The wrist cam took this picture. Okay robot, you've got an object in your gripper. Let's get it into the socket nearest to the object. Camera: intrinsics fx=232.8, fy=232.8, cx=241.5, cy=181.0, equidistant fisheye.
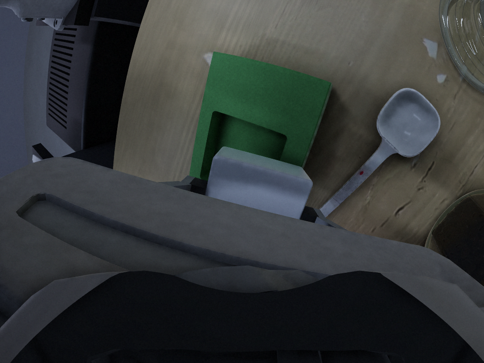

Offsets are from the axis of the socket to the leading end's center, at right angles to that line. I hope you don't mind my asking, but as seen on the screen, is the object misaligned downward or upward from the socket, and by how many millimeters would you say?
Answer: Downward, 19.7 mm

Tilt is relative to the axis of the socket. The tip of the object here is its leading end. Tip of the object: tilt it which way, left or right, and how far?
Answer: 19° to the right

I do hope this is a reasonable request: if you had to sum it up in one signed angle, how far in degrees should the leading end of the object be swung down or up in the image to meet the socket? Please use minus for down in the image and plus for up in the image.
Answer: +4°

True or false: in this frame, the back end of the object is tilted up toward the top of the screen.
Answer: True

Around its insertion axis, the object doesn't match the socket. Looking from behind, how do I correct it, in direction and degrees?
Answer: Clockwise by 2°

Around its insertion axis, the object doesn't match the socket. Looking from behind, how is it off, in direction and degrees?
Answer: Counter-clockwise by 2°

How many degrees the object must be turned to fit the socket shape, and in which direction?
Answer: 2° clockwise

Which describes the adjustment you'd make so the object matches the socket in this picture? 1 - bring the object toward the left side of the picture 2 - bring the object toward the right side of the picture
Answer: 1

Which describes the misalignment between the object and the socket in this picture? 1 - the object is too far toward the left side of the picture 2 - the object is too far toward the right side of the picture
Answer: 2
